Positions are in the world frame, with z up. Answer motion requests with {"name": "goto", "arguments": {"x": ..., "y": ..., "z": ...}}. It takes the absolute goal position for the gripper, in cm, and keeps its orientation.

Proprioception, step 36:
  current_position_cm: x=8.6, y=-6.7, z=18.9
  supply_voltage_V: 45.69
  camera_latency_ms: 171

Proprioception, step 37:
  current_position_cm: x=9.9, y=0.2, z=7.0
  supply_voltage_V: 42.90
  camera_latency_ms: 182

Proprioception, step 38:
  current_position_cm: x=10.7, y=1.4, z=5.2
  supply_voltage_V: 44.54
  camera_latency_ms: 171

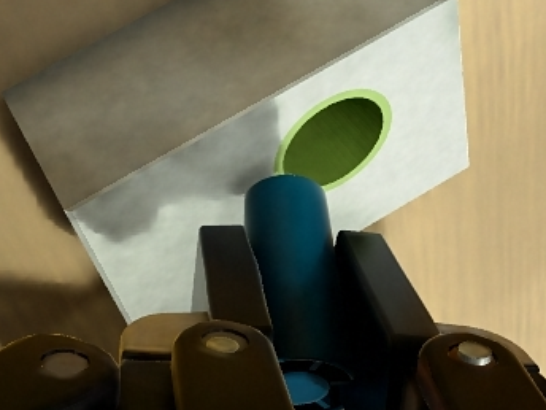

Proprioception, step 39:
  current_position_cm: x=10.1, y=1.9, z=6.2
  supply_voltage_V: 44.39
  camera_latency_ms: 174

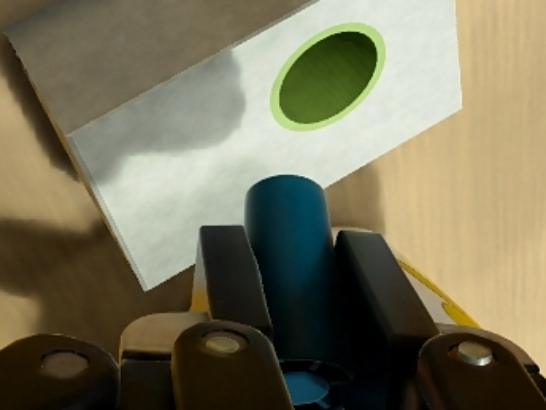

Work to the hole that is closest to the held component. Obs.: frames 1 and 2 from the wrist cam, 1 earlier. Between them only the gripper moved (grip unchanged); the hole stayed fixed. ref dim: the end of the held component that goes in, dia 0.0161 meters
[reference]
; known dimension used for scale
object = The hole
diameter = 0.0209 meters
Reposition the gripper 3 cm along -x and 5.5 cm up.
{"name": "goto", "arguments": {"x": 7.1, "y": 1.9, "z": 11.7}}
